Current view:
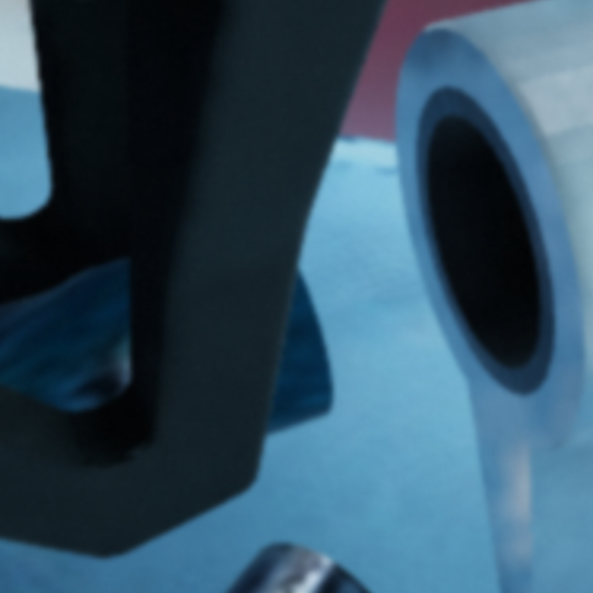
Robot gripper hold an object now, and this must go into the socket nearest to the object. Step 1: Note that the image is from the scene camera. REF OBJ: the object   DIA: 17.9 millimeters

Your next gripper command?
It's lined up and straight, so push it straight in.
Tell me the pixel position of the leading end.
(295, 316)
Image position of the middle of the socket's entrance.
(479, 244)
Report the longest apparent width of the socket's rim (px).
262
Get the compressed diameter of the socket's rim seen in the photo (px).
92
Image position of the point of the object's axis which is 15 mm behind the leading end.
(126, 371)
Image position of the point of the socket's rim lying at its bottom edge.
(515, 369)
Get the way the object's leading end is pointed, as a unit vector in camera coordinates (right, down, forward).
[0.90, -0.31, 0.30]
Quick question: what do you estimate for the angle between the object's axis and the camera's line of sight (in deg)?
79
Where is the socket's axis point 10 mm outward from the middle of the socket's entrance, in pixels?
(376, 273)
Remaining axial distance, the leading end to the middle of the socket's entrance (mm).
17.7 mm
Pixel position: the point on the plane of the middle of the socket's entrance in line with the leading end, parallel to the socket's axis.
(478, 263)
